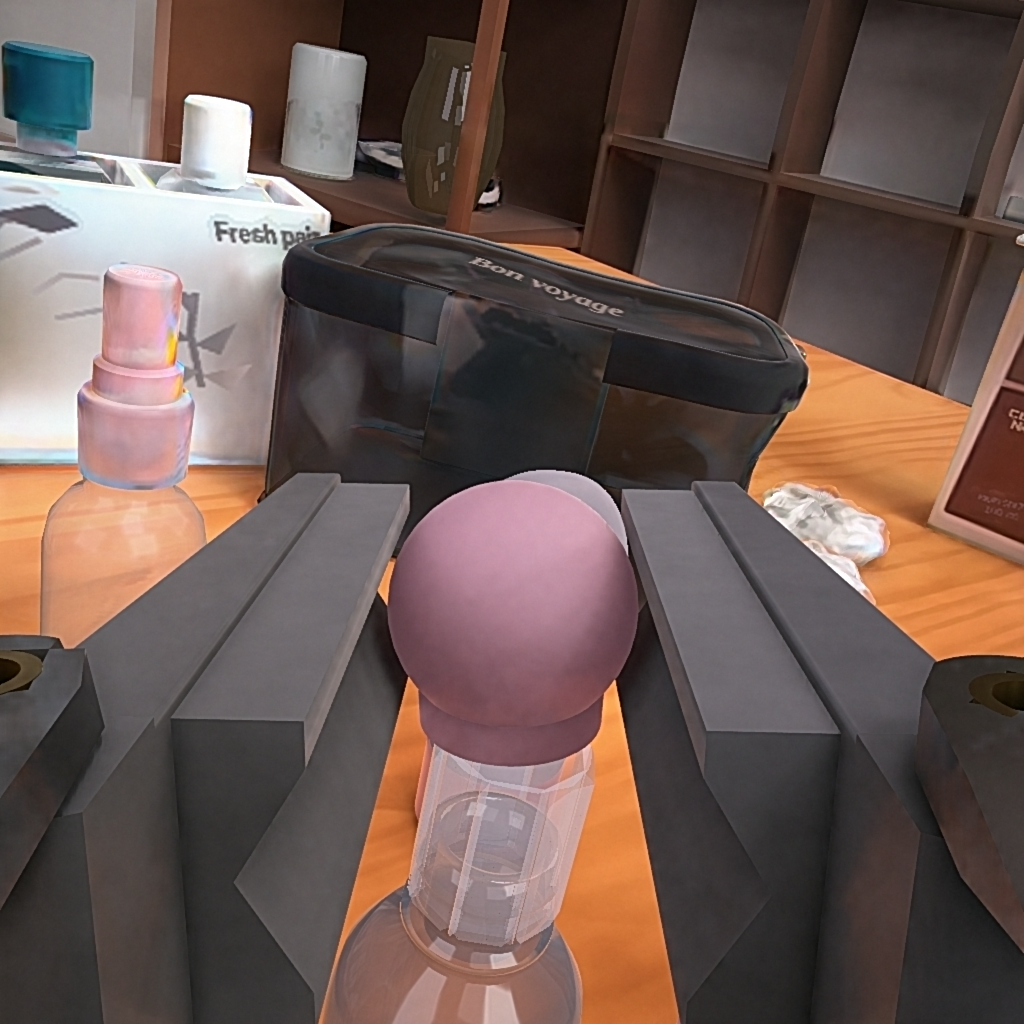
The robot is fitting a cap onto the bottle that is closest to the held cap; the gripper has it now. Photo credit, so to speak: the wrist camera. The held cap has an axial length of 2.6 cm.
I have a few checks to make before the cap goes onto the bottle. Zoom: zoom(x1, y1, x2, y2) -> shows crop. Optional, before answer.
zoom(220, 430, 800, 1010)
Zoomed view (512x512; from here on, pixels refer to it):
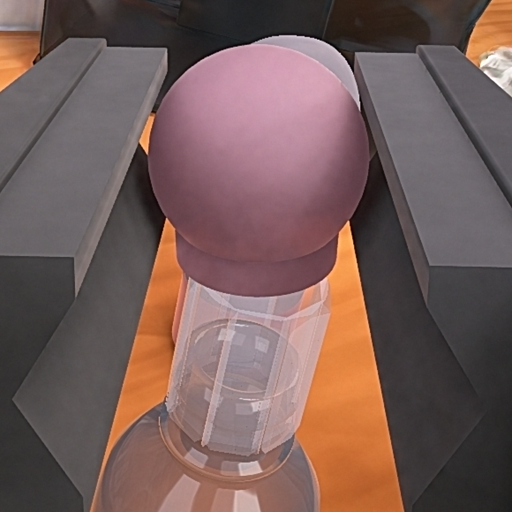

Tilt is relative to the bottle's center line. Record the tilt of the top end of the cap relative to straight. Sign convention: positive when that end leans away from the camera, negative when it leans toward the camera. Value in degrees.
2°

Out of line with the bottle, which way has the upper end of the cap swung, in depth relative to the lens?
Away from the lens

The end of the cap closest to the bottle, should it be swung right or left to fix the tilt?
It should be swung left.

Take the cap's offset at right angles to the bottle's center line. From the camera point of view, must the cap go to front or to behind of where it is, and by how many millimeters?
To behind, 3 mm

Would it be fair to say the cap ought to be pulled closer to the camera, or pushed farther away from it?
pushed
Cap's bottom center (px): x=256, y=253
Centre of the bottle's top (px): x=261, y=275
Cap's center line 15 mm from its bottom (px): x=258, y=138
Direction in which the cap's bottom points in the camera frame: [-0.02, 0.94, 0.34]
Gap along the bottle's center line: 0.005 m
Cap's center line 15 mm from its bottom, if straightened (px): x=281, y=144
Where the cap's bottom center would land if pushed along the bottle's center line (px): x=249, y=285
